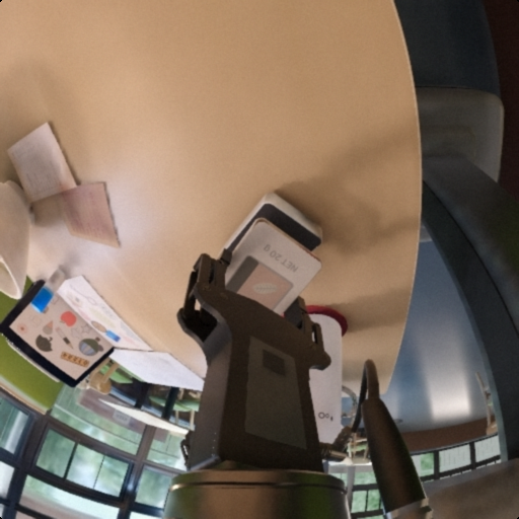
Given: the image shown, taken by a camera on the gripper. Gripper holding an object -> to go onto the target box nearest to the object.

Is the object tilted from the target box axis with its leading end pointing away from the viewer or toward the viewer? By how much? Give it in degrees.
Away, 24 degrees
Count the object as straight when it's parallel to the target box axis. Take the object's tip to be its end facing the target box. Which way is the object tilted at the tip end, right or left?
Left
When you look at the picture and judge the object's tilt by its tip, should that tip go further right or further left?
The tip should go further right.
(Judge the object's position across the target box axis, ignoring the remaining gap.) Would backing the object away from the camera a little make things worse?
Yes
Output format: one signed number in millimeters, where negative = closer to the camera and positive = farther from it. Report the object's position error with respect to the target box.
6.2
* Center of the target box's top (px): (264, 253)
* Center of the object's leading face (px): (258, 281)
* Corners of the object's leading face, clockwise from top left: (259, 214), (322, 260), (257, 335), (198, 300)
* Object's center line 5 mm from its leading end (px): (258, 284)
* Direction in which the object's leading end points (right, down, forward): [-0.02, -0.35, 0.94]
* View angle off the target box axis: 42 degrees
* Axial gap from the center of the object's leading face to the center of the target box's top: 28.0 mm
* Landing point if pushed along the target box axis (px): (263, 258)
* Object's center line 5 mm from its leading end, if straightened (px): (257, 286)
